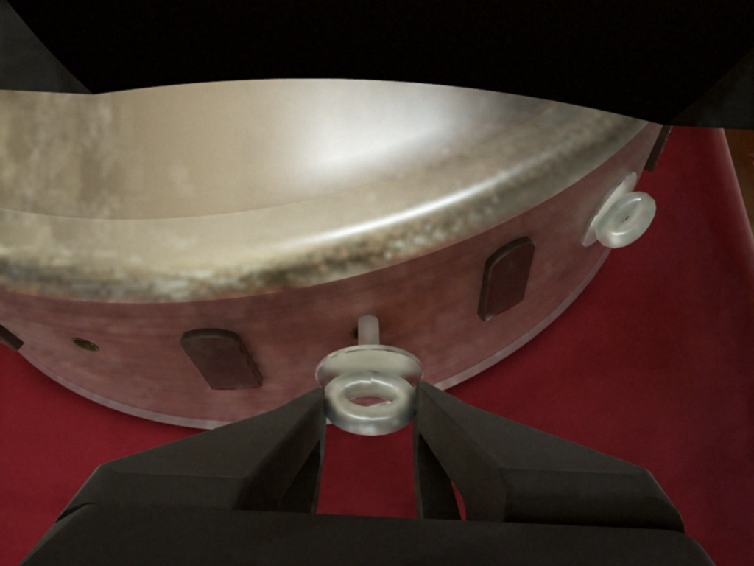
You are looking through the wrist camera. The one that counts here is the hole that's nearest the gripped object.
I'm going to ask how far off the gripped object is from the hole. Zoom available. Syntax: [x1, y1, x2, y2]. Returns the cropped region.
[290, 210, 500, 420]
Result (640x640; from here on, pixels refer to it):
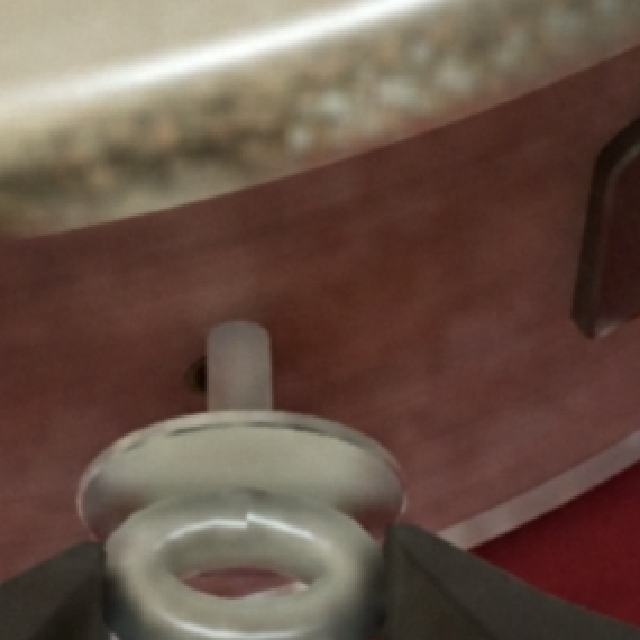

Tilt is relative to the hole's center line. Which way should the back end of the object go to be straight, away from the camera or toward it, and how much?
Away from the camera, 3 degrees.

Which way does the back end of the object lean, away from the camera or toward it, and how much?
Toward the camera, 3 degrees.

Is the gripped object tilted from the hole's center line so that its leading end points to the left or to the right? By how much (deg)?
12° right

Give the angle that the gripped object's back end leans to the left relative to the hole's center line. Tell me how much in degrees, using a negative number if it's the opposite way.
12

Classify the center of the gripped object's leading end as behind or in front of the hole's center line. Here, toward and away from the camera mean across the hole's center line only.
In front
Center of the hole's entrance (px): (226, 374)
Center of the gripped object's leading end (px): (238, 338)
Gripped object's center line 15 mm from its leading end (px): (242, 490)
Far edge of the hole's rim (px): (231, 390)
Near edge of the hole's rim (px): (221, 357)
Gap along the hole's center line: 1.3 mm
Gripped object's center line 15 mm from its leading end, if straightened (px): (281, 487)
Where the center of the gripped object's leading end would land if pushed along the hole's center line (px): (234, 326)
